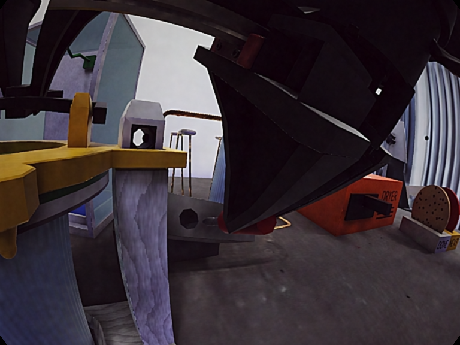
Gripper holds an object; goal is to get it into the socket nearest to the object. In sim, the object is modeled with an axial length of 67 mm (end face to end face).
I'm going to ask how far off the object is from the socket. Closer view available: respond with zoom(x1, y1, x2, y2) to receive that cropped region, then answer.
zoom(150, 160, 250, 260)
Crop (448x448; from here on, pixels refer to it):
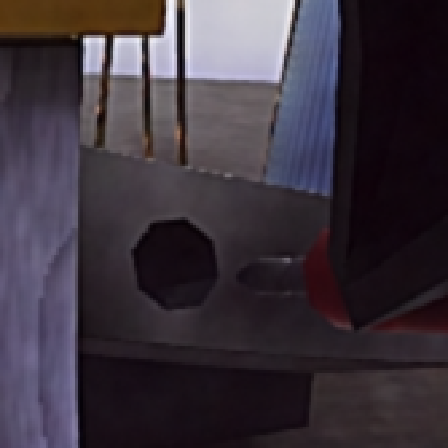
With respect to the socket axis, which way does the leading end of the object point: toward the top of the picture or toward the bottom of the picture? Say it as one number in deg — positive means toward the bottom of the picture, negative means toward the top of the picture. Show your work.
Leading end at (242,277)
20 mm back along its center line: (302,276)
If it were straight, that would be at (305,263)
The difference has a component of 11.5 px toward the bottom of the picture
At about 6.53 px/mm, that's 11.5 / 6.53 = 1.8 mm
Its back end leans asin(1.8 / 20) = 5° that way, so its leading end points toward the top of the picture
=> -5
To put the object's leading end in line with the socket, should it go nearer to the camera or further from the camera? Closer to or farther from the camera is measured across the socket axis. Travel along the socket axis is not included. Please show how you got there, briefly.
Leading end at (242,277), socket at (176,264)
Gap along the axis ≈ 2.6 mm
Pushed straight in, it lands at (235,278)
Its miss has a component of 54.0 px further from the camera
Scale that way ≈ 5.19 px/mm
Offset = 54.0 / 5.19 = 10.4 mm
=> Nearer
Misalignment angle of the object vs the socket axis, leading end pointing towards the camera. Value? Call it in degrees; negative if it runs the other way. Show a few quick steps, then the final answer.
If it were straight, the object would be seen about 29° from end-on
It's seen about 27° from end-on
Its back end leans 29 - 27 = 2° nearer to the camera, so its leading end points further from the camera
=> -2
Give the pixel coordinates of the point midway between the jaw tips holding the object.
(410,290)
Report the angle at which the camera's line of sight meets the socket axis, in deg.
25°
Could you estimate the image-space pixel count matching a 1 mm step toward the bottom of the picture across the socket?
5.9
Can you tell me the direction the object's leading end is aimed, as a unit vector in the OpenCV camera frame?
[-0.57, 0.22, 0.79]
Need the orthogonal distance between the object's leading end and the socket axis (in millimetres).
11.4 mm
